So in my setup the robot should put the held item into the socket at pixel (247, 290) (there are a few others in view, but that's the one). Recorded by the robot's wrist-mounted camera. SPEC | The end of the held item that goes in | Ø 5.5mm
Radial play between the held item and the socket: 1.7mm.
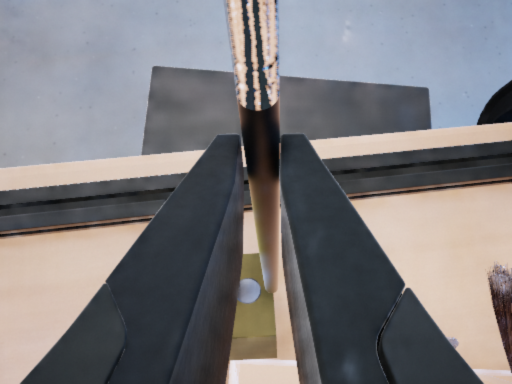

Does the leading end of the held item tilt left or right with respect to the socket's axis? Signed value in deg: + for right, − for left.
0.7

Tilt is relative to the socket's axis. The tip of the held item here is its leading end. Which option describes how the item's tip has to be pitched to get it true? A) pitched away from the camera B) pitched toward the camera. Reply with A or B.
B

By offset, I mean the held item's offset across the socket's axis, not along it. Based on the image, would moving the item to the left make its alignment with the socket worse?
No

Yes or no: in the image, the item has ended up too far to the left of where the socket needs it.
No

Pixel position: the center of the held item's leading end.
(271, 287)

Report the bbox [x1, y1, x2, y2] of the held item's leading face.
[264, 280, 278, 294]

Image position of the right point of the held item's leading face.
(278, 286)

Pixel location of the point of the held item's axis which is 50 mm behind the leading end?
(268, 236)

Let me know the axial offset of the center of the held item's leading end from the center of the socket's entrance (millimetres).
2 mm

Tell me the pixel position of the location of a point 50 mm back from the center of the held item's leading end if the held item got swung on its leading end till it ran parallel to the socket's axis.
(268, 223)
